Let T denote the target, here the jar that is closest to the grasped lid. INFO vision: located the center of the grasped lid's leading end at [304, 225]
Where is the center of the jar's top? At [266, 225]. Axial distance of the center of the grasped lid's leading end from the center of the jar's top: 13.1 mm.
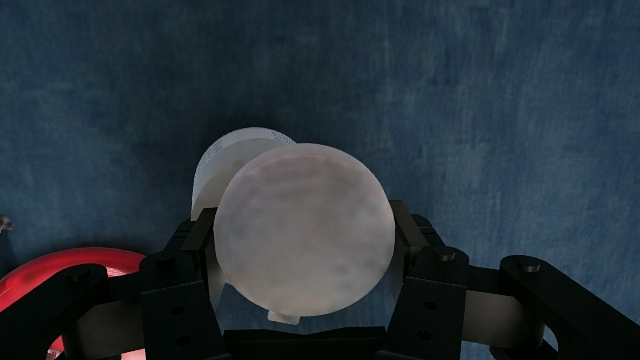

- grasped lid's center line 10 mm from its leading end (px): [305, 240]
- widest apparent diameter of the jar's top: 148 px
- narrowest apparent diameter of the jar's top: 133 px
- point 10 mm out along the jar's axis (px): [269, 238]
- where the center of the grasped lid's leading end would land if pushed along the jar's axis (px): [297, 209]

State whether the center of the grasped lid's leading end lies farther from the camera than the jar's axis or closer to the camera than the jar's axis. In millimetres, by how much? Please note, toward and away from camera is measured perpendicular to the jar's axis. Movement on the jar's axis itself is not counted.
2 mm closer

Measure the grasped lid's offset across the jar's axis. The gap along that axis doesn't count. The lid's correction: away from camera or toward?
Away from the camera.

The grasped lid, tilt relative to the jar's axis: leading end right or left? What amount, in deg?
11° right

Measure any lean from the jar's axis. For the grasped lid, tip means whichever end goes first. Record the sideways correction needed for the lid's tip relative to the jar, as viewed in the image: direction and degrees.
Left, 11°
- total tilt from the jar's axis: 11°
